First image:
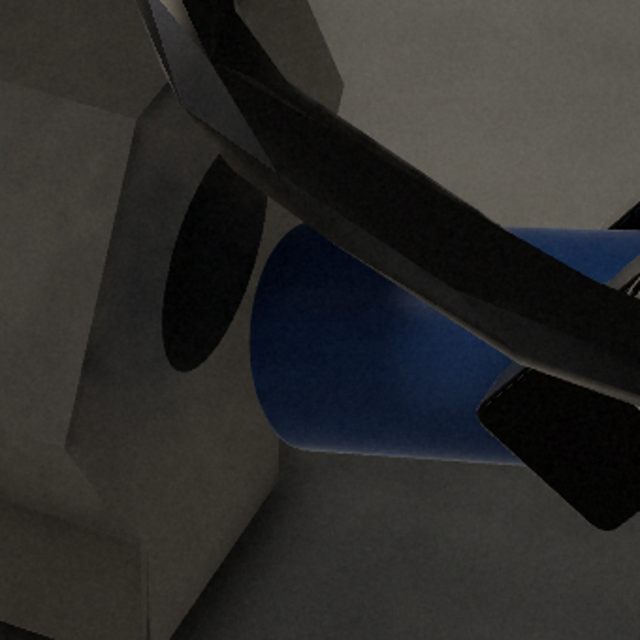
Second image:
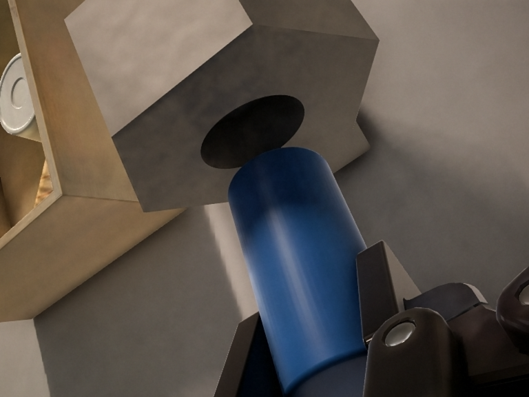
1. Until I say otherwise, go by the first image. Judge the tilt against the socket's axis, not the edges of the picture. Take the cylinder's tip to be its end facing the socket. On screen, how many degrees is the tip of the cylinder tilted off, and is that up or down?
12°, down
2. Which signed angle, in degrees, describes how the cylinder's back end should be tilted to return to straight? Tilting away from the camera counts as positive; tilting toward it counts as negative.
+13°
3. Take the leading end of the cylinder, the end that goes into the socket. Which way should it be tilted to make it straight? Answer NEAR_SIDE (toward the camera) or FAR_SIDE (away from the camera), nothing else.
NEAR_SIDE
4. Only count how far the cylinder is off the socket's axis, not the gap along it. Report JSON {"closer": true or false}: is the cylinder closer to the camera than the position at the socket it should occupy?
{"closer": false}
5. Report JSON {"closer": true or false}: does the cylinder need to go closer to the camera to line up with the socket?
{"closer": true}
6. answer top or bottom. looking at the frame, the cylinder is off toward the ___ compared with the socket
bottom
